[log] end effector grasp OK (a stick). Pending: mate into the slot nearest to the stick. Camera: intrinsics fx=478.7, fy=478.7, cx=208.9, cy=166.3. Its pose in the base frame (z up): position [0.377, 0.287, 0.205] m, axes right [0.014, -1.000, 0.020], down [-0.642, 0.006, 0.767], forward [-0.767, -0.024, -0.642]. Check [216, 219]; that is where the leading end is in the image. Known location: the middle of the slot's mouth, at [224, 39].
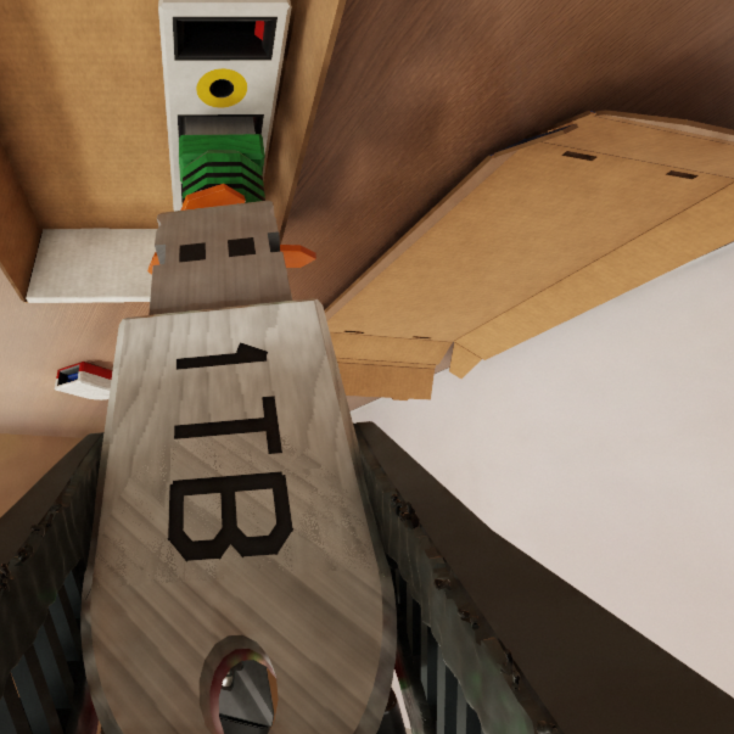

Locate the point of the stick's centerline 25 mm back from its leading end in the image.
[220, 286]
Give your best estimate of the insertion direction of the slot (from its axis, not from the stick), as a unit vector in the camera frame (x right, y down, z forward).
[-0.02, -0.77, 0.64]
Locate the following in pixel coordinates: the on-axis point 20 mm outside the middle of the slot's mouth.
[226, 69]
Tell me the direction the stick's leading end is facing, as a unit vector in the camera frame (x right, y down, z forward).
[-0.03, -0.61, 0.79]
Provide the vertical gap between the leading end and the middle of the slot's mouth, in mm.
91.3
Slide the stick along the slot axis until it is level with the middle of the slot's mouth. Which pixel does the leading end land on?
[210, 39]
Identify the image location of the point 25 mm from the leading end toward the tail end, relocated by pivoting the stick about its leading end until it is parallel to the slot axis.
[219, 297]
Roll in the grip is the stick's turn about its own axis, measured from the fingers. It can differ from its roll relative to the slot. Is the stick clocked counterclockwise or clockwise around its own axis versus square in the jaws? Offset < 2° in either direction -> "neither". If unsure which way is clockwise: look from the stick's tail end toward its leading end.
neither
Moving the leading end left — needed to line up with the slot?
no
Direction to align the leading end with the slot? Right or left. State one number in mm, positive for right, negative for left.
+5.8
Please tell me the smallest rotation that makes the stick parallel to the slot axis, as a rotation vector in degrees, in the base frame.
[0, -12, 0]
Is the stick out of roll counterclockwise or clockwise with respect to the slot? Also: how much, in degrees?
8° counterclockwise
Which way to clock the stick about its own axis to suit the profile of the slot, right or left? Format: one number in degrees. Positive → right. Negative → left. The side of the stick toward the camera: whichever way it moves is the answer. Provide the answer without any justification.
+8
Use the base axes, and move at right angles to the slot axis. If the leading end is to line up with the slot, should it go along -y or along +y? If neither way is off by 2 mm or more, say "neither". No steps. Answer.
-y
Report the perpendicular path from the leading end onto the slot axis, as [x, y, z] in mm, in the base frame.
[-0.1, -5.8, 0.0]
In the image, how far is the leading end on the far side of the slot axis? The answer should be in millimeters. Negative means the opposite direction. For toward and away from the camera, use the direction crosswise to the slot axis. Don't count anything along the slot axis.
-0.5
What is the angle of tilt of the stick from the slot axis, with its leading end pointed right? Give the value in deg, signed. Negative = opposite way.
-1
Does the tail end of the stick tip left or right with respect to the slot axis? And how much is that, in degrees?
1° right
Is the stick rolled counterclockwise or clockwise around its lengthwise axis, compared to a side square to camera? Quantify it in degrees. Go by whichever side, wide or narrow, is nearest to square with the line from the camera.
4° counterclockwise
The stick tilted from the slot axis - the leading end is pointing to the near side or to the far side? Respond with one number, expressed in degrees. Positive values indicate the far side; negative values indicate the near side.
+12
